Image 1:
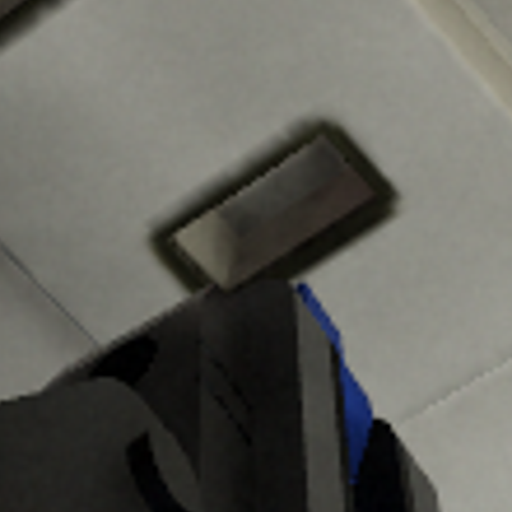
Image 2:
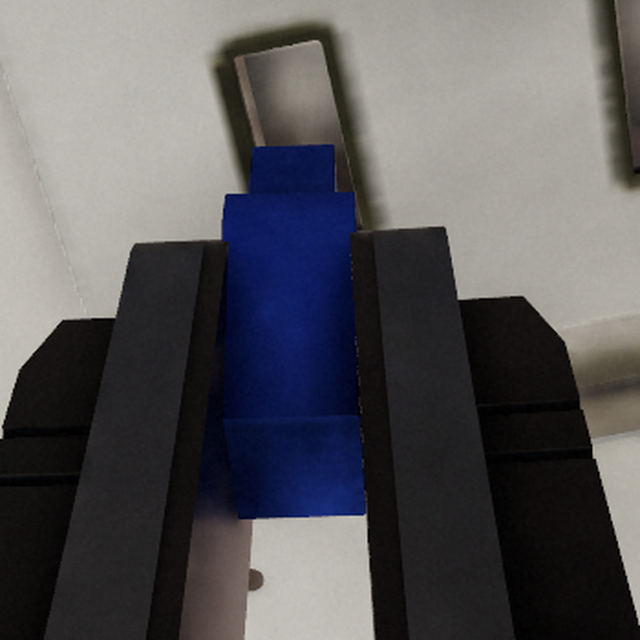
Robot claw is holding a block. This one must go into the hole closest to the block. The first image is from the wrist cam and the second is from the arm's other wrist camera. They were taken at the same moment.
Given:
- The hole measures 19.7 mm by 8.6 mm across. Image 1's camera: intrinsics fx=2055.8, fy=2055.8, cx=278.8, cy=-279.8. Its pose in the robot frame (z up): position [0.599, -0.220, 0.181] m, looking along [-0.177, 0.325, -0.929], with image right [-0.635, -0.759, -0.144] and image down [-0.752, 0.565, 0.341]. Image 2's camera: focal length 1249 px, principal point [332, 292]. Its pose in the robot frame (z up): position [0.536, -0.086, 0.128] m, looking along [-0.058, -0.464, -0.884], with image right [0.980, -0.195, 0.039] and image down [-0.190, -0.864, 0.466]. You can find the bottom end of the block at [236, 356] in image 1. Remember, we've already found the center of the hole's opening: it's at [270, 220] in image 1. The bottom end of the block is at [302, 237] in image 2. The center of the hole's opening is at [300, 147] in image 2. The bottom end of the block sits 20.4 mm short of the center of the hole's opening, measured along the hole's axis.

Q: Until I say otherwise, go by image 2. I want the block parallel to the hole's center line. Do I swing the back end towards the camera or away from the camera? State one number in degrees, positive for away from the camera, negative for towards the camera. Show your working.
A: If it were straight, the block would be seen about 25° from end-on
It's seen about 36° from end-on
Its back end leans 36 - 25 = 11° away from the camera, so its leading end points towards the camera
=> -11

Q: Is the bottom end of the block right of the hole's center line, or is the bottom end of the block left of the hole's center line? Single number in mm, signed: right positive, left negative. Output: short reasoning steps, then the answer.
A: Leading end at [302, 237], hole at [300, 147]
Gap along the axis ≈ 20.4 mm
Pushed straight in, it lands at [298, 146]
Its miss has a component of 2.1 px left
Scale that way ≈ 10.38 px/mm
Offset = 2.1 / 10.38 = 0.2 mm
=> -0.2

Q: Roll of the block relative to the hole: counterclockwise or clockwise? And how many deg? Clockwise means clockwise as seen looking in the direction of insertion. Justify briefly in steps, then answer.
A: Across its leading end, its midline runs from [263, 239] to [340, 235]
Matched to the hole, that would run from [264, 243] to [340, 231]
So it's rolled about 8° clockwise
=> Clockwise, 8 degrees

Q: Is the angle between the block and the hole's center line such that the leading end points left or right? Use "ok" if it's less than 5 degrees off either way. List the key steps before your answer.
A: Leading end at [302, 237]
20 mm back along its center line: [297, 405]
If it were straight, that would be at [306, 363]
The difference has a component of 11.0 px left
At about 14.6 px/mm, that's 11.0 / 14.6 = 0.8 mm
Its back end leans asin(0.8 / 20) = 2° that way, so its leading end points right
=> ok

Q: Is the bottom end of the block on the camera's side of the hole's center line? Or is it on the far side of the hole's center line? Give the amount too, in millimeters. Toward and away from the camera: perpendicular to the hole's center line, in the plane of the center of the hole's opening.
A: Camera's side, 0.1 mm
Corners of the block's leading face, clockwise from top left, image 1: [129, 379], [303, 279], [343, 334], [169, 432]
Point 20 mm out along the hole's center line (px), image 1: [236, 352]
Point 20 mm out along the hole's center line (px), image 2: [304, 236]
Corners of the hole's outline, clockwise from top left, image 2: [233, 59], [323, 41], [363, 229], [278, 246]
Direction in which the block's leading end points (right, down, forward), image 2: [-0.01, -0.62, 0.79]
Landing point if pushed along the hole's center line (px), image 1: [271, 222]
